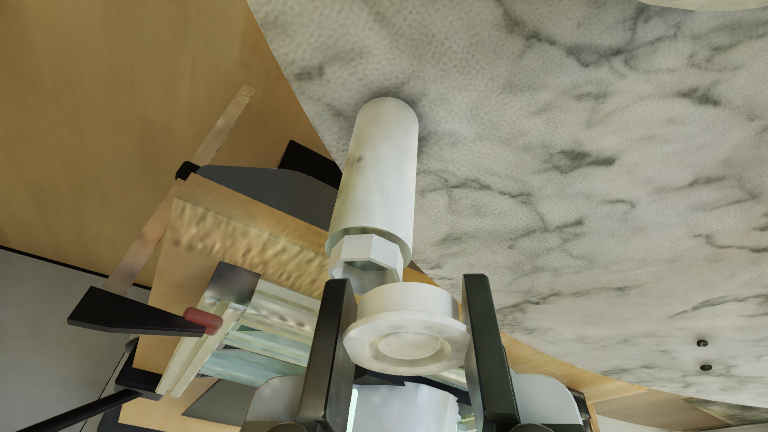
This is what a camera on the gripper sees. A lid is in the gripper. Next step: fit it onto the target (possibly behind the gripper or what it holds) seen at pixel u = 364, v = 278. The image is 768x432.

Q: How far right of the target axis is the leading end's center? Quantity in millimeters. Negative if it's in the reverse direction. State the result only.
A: 13.6

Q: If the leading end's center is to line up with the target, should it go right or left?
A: Left

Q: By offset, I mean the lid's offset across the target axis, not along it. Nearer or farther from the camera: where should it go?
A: farther

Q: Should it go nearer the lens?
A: No

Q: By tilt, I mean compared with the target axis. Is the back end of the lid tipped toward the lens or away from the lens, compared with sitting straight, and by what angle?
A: Toward the lens, 3°

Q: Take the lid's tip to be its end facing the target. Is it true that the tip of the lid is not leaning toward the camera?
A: Yes

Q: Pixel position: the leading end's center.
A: [407, 309]

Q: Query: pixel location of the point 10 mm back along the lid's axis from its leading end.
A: [408, 343]

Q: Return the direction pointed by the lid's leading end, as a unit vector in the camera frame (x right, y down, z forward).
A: [0.03, -0.72, 0.69]

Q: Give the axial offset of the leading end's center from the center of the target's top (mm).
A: 9.3

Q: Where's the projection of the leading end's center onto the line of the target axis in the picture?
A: [360, 305]

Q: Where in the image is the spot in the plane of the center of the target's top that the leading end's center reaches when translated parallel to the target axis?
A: [409, 280]
